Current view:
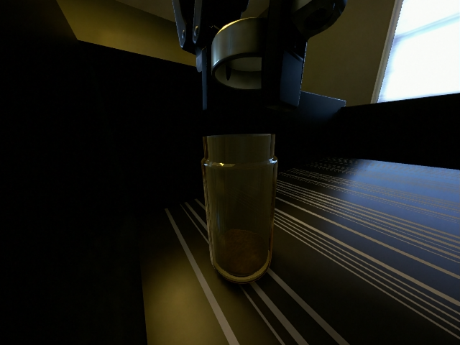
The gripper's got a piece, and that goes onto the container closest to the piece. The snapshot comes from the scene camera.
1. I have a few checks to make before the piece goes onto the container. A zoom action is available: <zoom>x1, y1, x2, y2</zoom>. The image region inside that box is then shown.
<zoom>140, 10, 350, 220</zoom>
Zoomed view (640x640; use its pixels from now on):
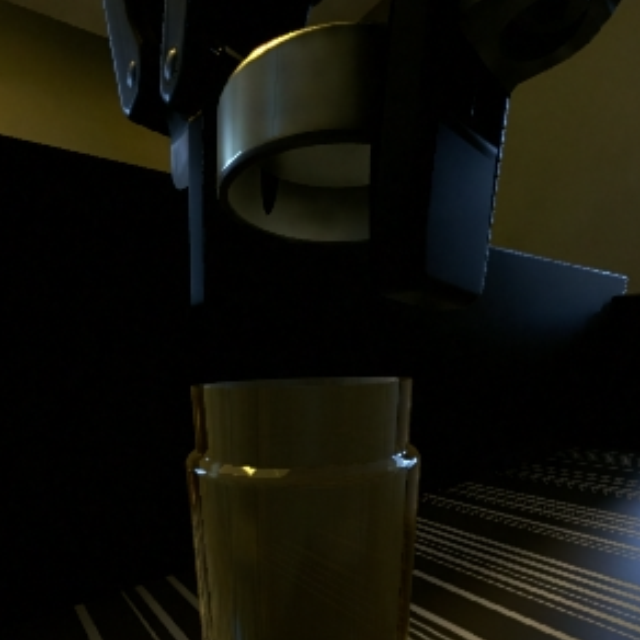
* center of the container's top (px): (300, 443)
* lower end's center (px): (337, 206)
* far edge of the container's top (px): (304, 427)
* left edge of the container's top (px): (192, 445)
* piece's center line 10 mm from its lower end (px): (341, 143)
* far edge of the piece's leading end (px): (333, 247)
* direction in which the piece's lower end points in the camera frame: [-0.04, 0.97, 0.23]
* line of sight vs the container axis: 80 degrees
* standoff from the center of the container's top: 42.0 mm
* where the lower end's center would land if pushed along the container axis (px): (335, 432)
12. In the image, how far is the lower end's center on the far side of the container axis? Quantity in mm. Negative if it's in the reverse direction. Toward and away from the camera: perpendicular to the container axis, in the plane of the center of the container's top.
12.1
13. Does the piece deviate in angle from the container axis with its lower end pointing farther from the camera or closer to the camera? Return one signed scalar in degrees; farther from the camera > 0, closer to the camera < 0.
-4
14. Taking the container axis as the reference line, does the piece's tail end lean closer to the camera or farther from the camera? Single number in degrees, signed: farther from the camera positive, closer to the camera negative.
4
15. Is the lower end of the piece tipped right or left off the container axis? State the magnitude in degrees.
left, 4 degrees
